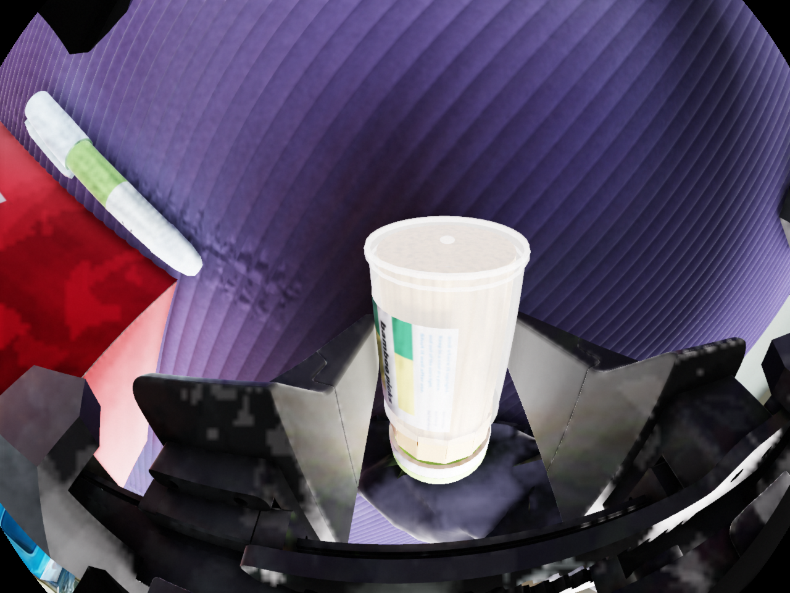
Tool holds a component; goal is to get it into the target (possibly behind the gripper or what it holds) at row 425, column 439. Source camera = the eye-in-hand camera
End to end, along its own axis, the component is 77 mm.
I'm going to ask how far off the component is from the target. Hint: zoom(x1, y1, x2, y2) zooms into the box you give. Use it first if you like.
zoom(220, 100, 630, 510)
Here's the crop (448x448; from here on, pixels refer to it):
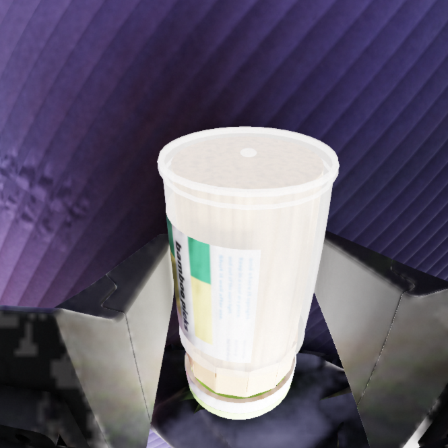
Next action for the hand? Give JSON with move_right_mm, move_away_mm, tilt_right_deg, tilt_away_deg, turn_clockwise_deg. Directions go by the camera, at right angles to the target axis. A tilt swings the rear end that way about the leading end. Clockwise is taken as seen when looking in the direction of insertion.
{"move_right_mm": 0.0, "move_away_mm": 5.3, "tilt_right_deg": -2, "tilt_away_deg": 0, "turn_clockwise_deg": 0}
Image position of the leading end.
[240, 352]
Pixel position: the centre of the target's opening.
[240, 355]
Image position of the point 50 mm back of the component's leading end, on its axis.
[246, 242]
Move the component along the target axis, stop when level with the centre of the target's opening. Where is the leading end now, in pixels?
[240, 366]
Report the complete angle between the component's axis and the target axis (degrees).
2 degrees
